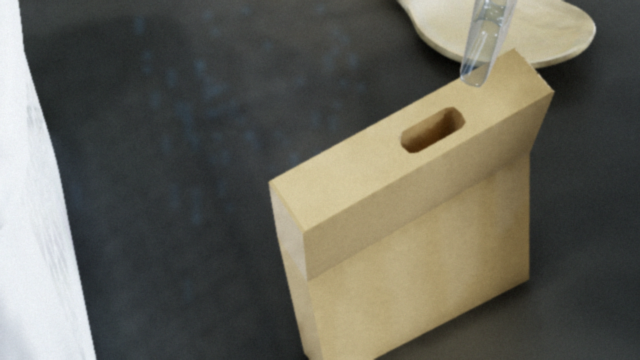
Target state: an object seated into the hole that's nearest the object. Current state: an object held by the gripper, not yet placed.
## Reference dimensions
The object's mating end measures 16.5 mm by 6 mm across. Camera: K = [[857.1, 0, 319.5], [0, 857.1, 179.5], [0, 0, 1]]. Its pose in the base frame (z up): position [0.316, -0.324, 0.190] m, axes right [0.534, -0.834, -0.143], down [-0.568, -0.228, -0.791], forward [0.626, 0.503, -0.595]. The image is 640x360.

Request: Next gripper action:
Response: Tilt the object's tail end 8.3° away from the camera, pivoting on its leading end. Twist it 32.9° clockwise, as seen from its tail end. Move the object 7.5 mm left and 8.3 mm towards the camera. Then guide it straight in.
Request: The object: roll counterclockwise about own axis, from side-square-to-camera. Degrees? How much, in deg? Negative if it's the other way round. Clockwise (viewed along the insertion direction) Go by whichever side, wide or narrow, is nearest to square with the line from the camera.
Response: -8.7
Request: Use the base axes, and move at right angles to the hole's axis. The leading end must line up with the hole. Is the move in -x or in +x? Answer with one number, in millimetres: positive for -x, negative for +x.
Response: 9.8
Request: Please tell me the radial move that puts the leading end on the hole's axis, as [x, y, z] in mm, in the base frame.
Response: [-9.8, 5.2, -1.5]
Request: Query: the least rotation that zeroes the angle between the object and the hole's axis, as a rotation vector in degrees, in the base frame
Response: [-3, 8, 2]
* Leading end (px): (481, 58)
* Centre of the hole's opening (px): (432, 129)
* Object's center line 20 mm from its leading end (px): (494, 11)
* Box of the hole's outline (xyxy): [398, 107, 464, 152]
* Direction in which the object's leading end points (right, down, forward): [0.05, 0.33, 0.94]
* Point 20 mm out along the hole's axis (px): (440, 82)
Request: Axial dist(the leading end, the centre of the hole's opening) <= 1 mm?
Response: No
